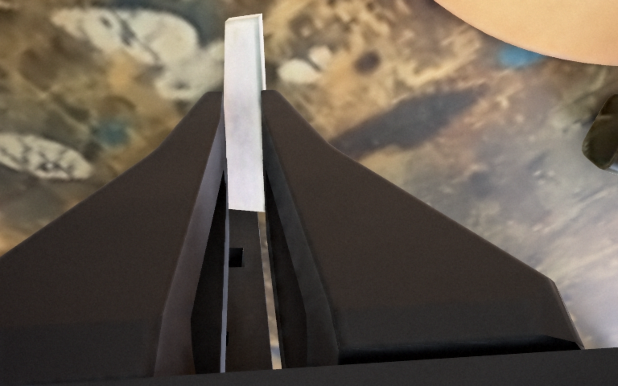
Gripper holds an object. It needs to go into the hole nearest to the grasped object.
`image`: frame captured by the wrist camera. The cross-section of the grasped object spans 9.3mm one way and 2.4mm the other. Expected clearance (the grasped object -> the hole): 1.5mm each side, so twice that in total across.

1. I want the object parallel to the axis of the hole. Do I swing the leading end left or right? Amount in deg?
Left, 5°
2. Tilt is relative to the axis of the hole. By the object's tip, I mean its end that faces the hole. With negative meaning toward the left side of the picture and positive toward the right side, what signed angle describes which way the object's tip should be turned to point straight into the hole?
-5°
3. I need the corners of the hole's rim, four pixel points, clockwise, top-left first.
(183, 248), (243, 247), (244, 267), (183, 267)
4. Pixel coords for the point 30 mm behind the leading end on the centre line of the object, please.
(243, 58)
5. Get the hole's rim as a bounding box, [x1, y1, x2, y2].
[183, 247, 244, 267]
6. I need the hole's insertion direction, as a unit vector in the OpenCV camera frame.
[-0.12, 0.73, 0.67]
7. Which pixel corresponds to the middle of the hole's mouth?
(214, 257)
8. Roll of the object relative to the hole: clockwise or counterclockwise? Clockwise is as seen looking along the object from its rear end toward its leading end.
Clockwise
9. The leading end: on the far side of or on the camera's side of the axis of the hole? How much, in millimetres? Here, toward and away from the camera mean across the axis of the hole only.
Camera's side, 0.3 mm
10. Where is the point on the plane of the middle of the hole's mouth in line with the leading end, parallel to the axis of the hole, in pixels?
(242, 260)
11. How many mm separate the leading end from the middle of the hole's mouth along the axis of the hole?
15.1 mm
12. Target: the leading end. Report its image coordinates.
(246, 207)
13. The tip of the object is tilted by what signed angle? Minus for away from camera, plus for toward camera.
+13°
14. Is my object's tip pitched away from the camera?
No.
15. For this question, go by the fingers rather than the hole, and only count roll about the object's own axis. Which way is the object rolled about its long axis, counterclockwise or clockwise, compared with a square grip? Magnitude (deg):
Clockwise, 16°
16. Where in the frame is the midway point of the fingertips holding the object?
(243, 121)
